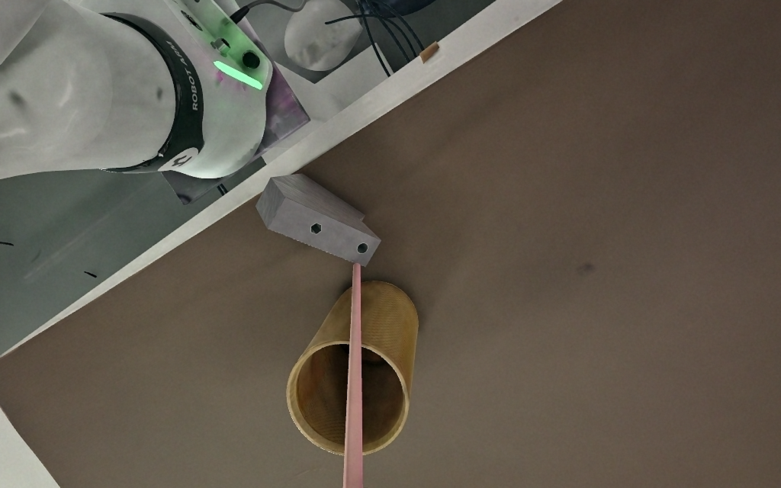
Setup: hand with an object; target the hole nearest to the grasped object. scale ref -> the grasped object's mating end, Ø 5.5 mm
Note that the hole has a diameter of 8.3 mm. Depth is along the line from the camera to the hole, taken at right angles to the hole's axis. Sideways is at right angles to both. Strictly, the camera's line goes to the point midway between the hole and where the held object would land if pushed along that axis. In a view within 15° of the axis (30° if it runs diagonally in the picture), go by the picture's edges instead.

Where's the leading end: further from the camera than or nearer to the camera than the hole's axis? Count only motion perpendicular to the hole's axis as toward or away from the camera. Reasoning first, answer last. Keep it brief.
Leading end at (356, 265), hole at (362, 248)
Gap along the axis ≈ 3.5 mm
Pushed straight in, it lands at (355, 263)
Its miss has a component of 6.3 px further from the camera
Scale that way ≈ 1.1 px/mm
Offset = 6.3 / 1.1 = 5.7 mm
So: further
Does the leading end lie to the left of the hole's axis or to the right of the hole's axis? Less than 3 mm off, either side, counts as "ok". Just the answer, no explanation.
left
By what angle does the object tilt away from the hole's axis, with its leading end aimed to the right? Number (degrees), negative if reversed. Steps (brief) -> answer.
Leading end at (356, 265)
50 mm back along its center line: (356, 304)
If it were straight, that would be at (385, 299)
The difference has a component of 25.0 px to the left
At about 1.56 px/mm, that's 25.0 / 1.56 = 16.0 mm
Its rear end leans asin(16.0 / 50) = 19° that way, so its leading end points to the right
So: 19
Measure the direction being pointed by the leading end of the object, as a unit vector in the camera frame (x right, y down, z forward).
[-0.06, -0.46, 0.89]
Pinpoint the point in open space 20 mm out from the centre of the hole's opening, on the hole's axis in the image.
(373, 260)
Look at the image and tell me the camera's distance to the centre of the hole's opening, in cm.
32.3 cm
